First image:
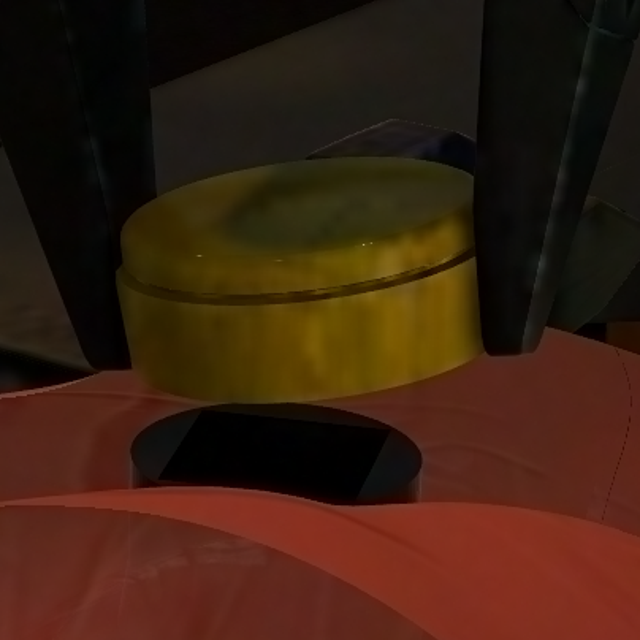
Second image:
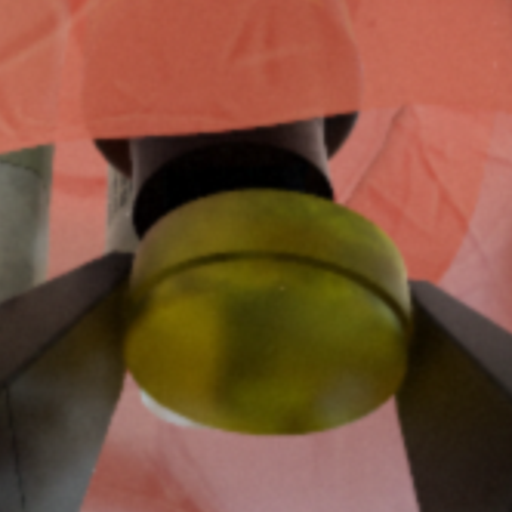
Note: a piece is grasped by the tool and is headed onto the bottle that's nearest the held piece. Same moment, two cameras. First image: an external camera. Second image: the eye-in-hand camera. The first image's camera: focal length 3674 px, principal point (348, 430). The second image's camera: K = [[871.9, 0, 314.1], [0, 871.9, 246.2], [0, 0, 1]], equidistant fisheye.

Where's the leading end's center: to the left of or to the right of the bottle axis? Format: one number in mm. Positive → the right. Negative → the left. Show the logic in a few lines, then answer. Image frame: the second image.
Leading end at (269, 284), bottle at (234, 215)
Gap along the axis ≈ 13.3 mm
Pushed straight on, it lands at (260, 215)
Its miss has a component of 25.8 px to the right
Scale that way ≈ 6.53 px/mm
Offset = 25.8 / 6.53 = 4.0 mm
Answer: +4.0
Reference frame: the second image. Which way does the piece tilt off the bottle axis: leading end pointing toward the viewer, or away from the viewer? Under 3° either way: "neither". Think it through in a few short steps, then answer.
If it were straight, the piece would be seen about 54° from end-on
It's seen about 52° from end-on
Its rear end leans 54 - 52 = 2° toward the viewer, so its leading end points away from the viewer
Answer: neither
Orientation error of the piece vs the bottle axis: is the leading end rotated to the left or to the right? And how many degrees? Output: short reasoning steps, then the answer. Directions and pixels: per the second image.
Leading end at (269, 284)
10 mm back along its center line: (265, 342)
If it were straight, that would be at (277, 343)
The difference has a component of 11.6 px to the left
At about 7.28 px/mm, that's 11.6 / 7.28 = 1.6 mm
Its rear end leans asin(1.6 / 10) = 9° that way, so its leading end points to the right
Answer: 9° right
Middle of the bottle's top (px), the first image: (276, 453)
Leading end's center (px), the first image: (318, 341)
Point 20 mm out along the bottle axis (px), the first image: (284, 275)
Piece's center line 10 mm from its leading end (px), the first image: (307, 250)
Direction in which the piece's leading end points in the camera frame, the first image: [0.11, 0.94, 0.32]
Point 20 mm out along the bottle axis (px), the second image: (246, 323)
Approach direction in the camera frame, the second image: [-0.14, -0.77, 0.62]
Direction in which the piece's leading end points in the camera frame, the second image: [0.02, -0.76, 0.65]
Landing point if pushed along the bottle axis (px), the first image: (313, 458)
